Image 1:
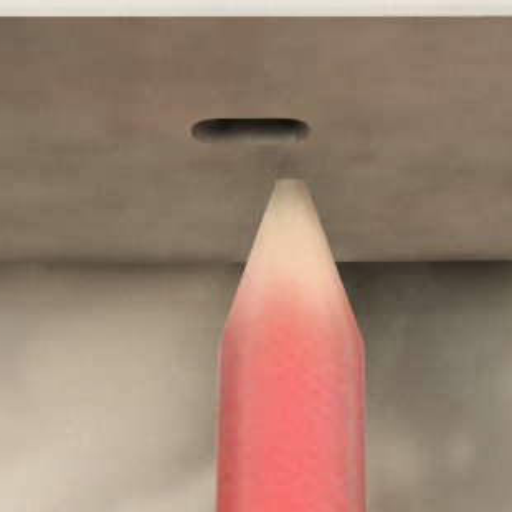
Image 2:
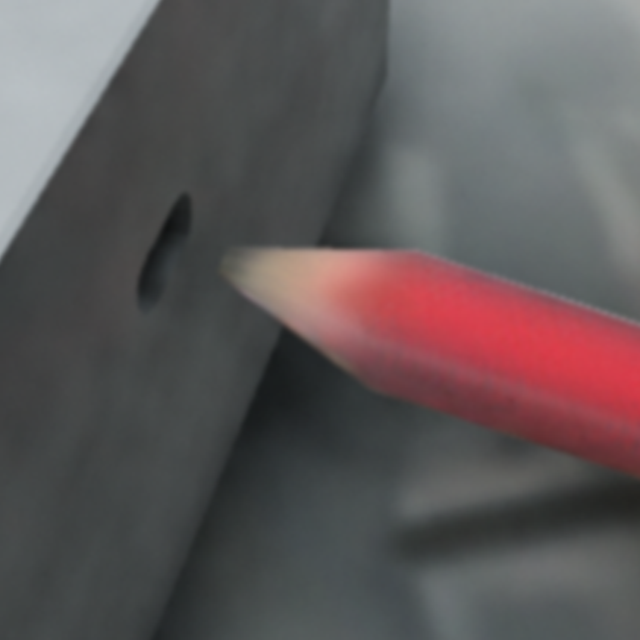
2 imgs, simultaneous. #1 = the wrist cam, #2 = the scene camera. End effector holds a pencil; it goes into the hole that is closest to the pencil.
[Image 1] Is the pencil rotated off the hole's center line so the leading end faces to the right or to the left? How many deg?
right, 0.7 degrees
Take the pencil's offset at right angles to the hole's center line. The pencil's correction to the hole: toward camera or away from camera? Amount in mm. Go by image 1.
Toward camera, 4.6 mm.
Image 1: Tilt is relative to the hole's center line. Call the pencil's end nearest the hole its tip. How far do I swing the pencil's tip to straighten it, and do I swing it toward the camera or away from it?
6.7°, away from the camera
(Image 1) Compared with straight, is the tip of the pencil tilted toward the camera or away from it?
The tip is tilted 6.7° toward the camera.
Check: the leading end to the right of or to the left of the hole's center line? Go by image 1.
right
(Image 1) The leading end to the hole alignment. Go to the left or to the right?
left
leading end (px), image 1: [290, 180]
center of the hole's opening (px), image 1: [250, 131]
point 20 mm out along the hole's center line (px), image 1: [250, 354]
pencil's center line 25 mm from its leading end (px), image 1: [291, 464]
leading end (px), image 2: [223, 261]
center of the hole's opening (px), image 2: [165, 253]
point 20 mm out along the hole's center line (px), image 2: [409, 314]
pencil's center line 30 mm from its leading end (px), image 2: [566, 374]
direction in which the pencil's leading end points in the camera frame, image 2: [-0.95, -0.31, 0.02]
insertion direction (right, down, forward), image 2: [-0.97, -0.23, 0.11]
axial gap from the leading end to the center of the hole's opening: 3.0 mm
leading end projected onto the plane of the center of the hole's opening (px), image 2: [189, 253]
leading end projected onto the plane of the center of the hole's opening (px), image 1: [290, 150]
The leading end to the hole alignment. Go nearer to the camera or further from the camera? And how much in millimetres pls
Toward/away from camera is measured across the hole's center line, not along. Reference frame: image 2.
nearer, 5.9 mm
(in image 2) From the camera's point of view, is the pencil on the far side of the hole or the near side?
The far side
